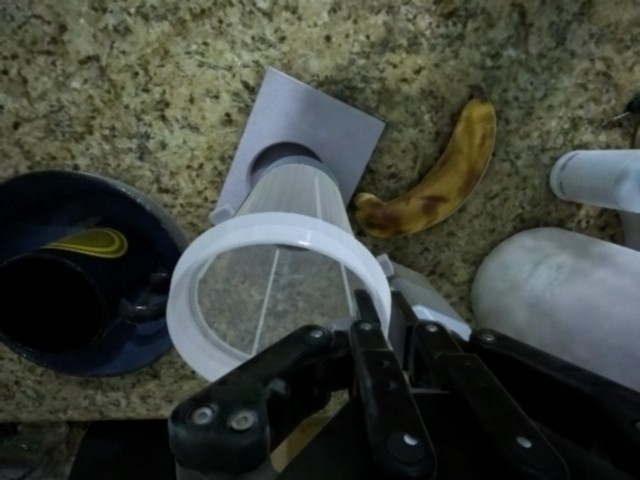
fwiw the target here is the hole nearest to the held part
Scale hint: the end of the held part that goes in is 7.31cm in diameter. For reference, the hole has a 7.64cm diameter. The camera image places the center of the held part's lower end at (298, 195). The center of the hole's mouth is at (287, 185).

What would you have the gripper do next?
Tilt the held part's back end 2° right and 16° up in the image, pivoting on its leading end. Shift the held part 10.2 mm left and 7.6 mm up in the image. Then slide it straight in.
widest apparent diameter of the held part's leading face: 82 px
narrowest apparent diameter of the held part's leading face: 76 px
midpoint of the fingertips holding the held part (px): (376, 308)
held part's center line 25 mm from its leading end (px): (297, 207)
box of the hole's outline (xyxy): [245, 141, 329, 226]
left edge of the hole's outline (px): (245, 185)
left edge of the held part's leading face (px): (257, 195)
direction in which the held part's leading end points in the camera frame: [0.00, -0.50, 0.87]
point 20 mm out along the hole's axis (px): (286, 187)
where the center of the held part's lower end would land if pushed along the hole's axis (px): (299, 193)
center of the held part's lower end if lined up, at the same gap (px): (286, 186)
